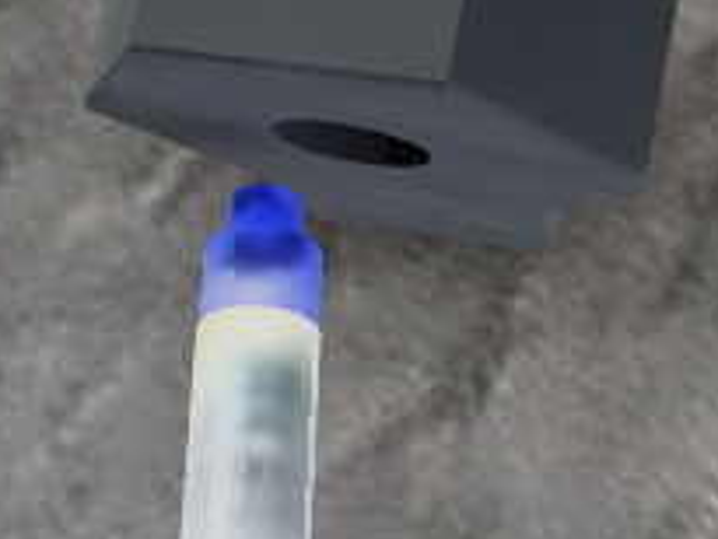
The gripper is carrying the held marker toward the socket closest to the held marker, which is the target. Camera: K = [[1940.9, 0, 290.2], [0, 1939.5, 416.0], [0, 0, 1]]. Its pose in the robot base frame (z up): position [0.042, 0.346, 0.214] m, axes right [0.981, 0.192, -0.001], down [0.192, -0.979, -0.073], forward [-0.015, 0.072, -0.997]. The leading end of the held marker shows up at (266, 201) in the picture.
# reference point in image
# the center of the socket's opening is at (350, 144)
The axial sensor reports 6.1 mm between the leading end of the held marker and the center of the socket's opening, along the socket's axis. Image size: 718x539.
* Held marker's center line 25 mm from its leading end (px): (250, 456)
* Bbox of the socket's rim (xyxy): [270, 119, 430, 166]
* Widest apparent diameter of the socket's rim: 164 px
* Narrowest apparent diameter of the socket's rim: 35 px
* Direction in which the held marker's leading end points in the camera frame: [0.05, -0.92, 0.38]
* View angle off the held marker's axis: 61 deg
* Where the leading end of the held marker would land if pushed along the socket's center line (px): (279, 136)
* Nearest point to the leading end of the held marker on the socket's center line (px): (337, 209)
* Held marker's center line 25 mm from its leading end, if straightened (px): (212, 470)
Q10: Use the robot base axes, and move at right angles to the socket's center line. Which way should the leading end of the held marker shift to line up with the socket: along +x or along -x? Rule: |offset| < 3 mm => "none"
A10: +x
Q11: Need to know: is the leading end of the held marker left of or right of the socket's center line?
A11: Left
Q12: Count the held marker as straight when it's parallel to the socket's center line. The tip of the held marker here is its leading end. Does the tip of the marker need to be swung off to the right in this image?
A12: Yes.
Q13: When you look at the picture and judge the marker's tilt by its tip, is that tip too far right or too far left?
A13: The tip is too far left.
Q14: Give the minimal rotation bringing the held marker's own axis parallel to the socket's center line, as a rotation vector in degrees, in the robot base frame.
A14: [18, 0, -8]
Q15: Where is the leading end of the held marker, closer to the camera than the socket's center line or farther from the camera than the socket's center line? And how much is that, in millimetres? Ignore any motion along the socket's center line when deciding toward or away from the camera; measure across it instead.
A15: Farther, 2.8 mm
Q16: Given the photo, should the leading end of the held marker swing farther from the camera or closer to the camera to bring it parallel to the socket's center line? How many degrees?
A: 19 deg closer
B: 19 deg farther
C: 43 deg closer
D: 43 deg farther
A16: A
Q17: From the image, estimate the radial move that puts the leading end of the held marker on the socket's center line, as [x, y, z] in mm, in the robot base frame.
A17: [6.6, 0.0, 2.6]
